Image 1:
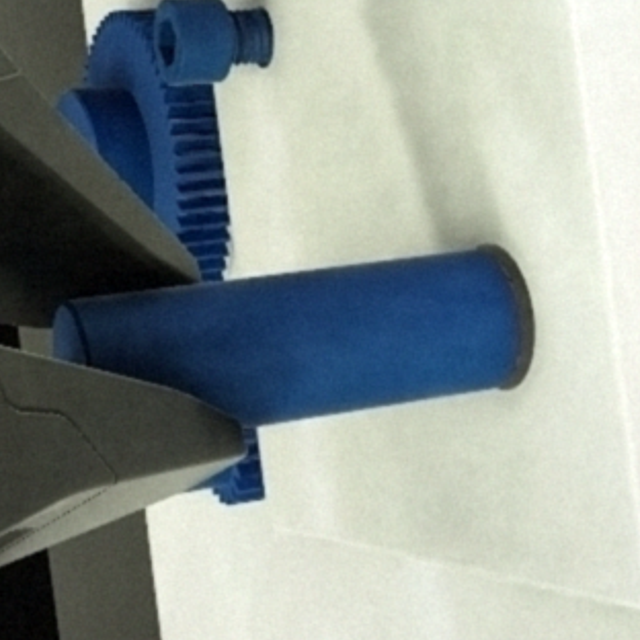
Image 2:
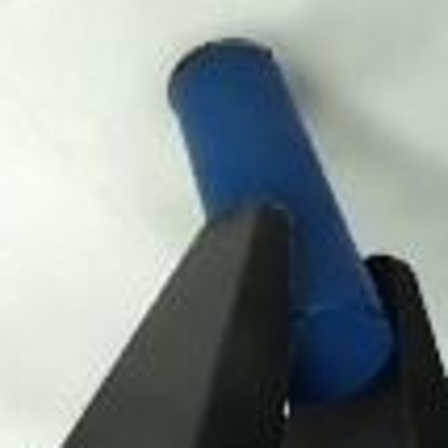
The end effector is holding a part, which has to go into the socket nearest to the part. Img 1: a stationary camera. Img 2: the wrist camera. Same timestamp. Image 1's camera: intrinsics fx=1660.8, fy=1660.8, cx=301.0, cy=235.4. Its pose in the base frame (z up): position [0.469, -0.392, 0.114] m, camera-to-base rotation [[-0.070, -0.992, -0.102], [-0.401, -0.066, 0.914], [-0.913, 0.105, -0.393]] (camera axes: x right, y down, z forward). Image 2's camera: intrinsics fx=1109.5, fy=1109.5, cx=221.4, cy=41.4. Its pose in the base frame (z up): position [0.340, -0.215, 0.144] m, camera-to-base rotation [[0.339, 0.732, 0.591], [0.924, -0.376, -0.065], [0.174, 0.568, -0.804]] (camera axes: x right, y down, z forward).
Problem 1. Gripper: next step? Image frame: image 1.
It's lined up and straight, so push it straight in.
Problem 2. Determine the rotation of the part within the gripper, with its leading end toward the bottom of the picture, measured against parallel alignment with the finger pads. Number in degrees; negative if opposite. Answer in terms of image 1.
0
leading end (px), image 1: (489, 318)
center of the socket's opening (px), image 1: (494, 316)
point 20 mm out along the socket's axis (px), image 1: (336, 339)
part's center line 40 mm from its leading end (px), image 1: (155, 365)
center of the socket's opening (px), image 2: (226, 87)
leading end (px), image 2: (227, 89)
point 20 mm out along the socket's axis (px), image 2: (253, 180)
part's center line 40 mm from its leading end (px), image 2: (300, 295)
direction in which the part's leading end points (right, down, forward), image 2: [-0.20, -0.55, 0.81]
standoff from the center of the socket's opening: 0.7 mm
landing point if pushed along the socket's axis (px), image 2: (226, 86)
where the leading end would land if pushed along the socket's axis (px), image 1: (494, 317)
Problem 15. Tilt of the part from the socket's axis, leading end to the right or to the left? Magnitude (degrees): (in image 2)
left, 2 degrees
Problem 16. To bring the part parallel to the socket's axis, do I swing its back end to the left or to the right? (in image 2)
left
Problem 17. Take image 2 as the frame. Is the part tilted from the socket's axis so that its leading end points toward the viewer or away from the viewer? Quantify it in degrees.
away, 1 degree
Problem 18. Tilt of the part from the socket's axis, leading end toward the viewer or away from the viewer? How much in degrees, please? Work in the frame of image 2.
away, 1 degree
